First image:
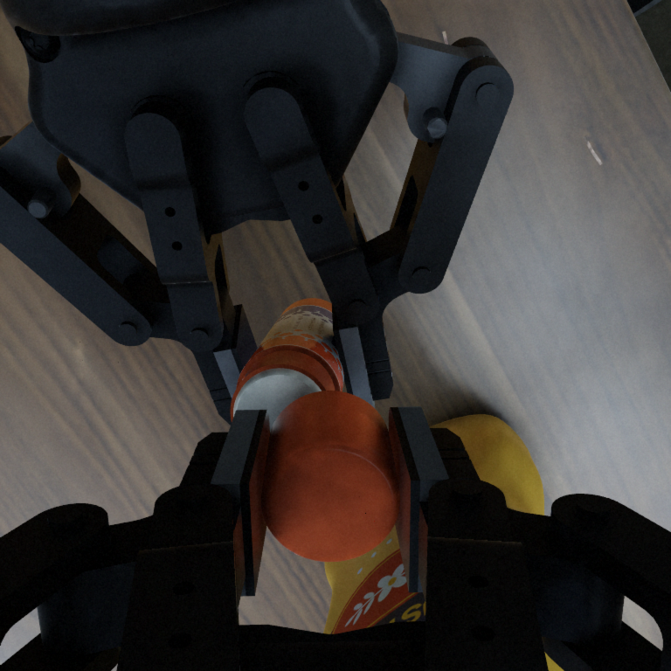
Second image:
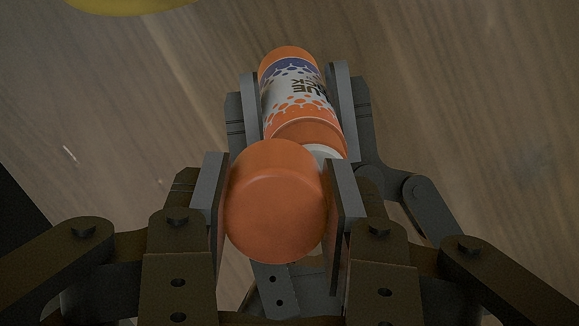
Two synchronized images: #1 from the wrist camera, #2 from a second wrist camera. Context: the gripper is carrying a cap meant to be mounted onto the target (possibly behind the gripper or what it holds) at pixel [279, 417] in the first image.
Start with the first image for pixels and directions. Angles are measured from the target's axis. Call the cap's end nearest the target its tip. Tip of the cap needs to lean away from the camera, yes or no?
Yes

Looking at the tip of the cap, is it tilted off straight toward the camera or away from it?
Toward

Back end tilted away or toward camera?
away

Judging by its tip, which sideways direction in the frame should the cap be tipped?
Right

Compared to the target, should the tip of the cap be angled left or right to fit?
Right.

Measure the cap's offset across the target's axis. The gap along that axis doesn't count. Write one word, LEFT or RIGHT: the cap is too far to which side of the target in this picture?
RIGHT

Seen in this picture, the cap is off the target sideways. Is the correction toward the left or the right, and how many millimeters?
Toward the left, 13 mm

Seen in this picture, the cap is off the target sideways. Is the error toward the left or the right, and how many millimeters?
Toward the right, 13 mm
